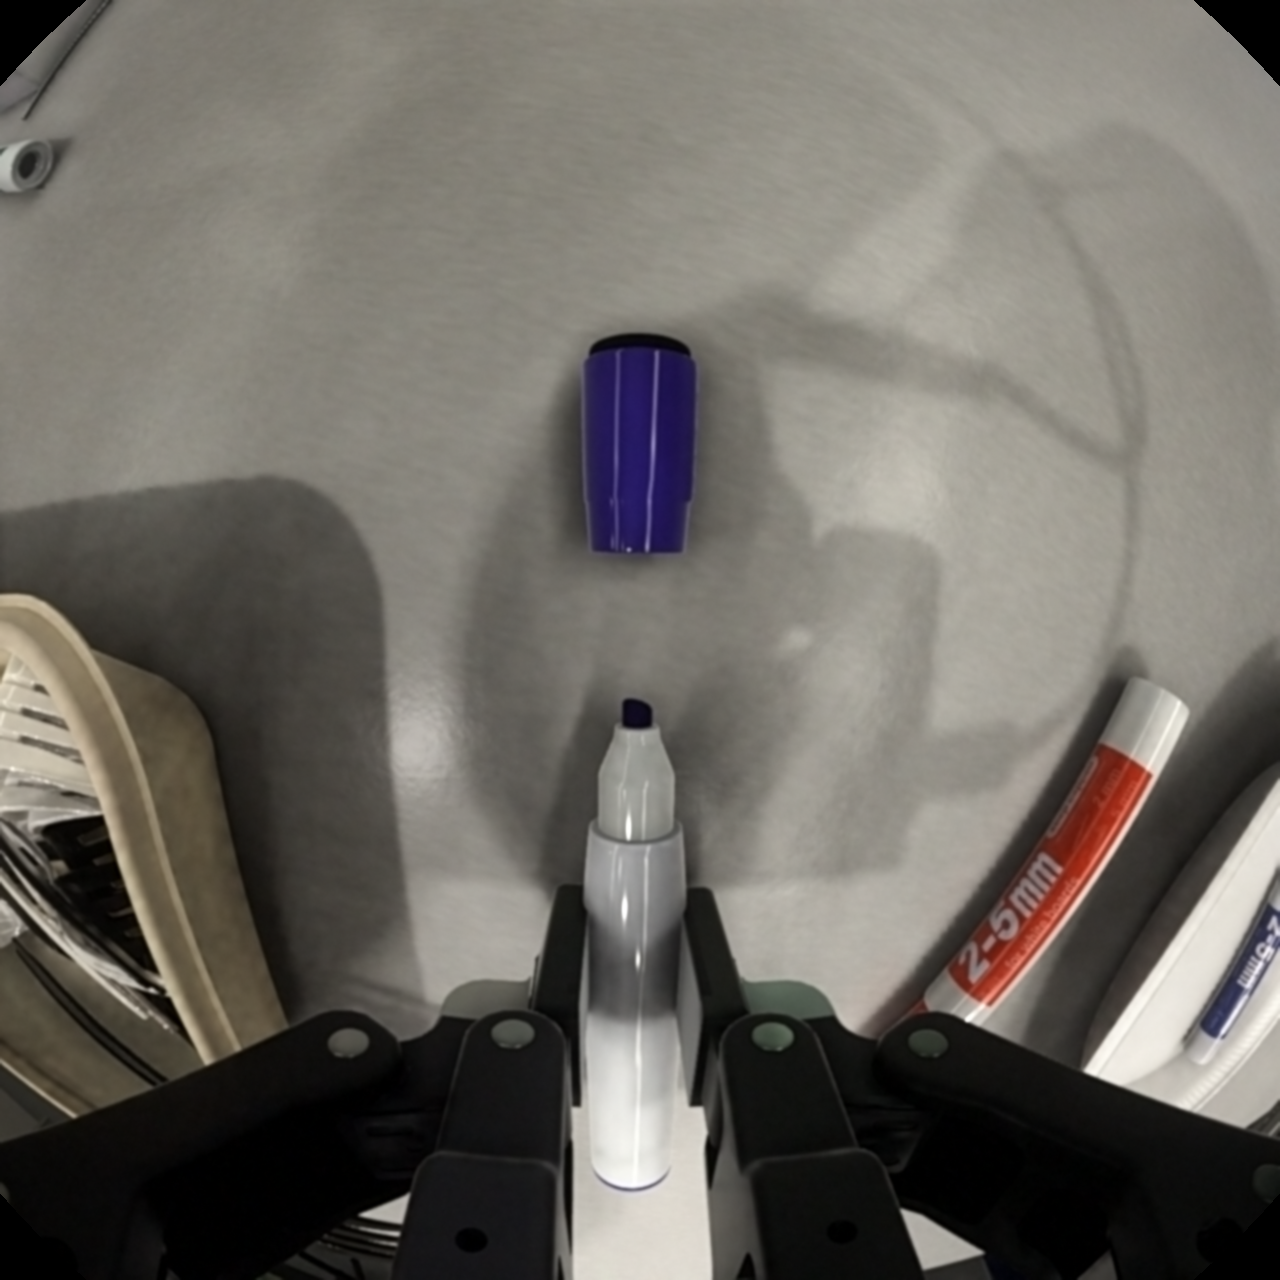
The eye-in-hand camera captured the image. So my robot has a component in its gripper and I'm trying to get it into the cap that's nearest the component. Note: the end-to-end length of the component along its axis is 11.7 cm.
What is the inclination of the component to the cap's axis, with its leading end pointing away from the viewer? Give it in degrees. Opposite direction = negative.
4
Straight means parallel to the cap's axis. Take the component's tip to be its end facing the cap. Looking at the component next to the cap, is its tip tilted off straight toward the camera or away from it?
Its tip is tilted off away from the camera.
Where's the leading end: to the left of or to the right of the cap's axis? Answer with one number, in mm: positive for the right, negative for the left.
-0.1
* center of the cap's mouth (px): (637, 552)
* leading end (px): (634, 697)
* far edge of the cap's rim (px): (637, 552)
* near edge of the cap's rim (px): (637, 552)
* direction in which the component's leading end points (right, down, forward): [0.01, -1.00, -0.09]
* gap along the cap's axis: 21.9 mm
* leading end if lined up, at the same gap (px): (635, 691)
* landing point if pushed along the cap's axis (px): (636, 552)
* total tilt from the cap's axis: 4°
